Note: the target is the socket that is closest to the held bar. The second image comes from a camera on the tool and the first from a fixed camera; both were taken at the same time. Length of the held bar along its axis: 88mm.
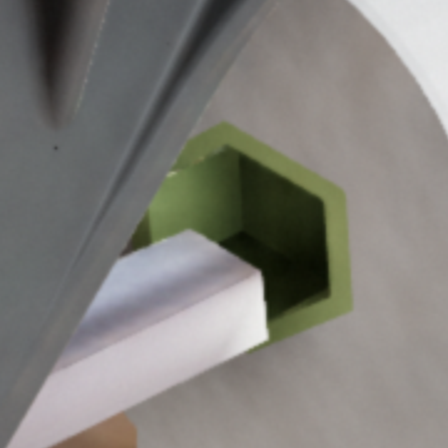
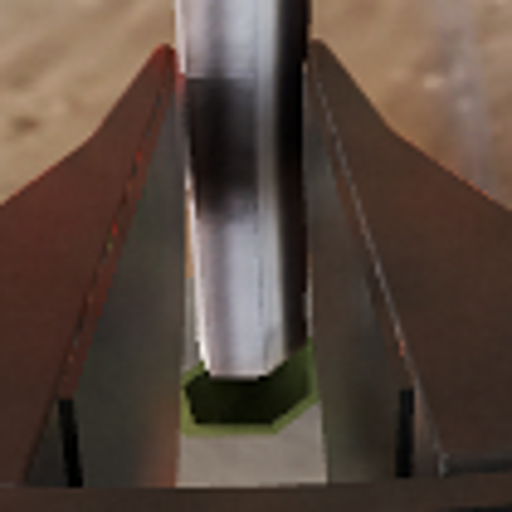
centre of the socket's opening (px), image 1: (236, 240)
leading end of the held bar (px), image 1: (205, 292)
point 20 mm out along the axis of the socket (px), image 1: (33, 342)
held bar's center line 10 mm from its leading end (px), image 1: (109, 335)
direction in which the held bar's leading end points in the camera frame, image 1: [0.58, -0.34, 0.74]
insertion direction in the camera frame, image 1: [0.60, -0.39, 0.70]
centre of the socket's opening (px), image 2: (253, 385)
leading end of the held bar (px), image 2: (253, 351)
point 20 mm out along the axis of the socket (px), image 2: (249, 270)
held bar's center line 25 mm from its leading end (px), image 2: (247, 211)
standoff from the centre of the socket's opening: 2.8 mm
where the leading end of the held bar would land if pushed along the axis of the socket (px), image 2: (253, 366)
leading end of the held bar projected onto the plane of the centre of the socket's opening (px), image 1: (231, 278)
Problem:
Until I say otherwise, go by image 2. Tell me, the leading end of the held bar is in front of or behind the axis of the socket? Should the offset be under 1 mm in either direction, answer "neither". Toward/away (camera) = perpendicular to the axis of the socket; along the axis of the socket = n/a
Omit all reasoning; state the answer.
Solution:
behind
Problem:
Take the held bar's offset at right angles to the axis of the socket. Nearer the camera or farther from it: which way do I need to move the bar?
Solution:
Nearer the camera.
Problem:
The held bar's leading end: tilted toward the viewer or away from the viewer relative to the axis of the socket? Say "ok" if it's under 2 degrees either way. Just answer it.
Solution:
away
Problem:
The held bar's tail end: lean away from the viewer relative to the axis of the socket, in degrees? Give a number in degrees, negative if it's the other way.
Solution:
-4
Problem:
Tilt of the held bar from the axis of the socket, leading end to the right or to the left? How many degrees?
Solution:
0 degrees
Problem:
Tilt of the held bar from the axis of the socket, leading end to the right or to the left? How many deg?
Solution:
0 degrees
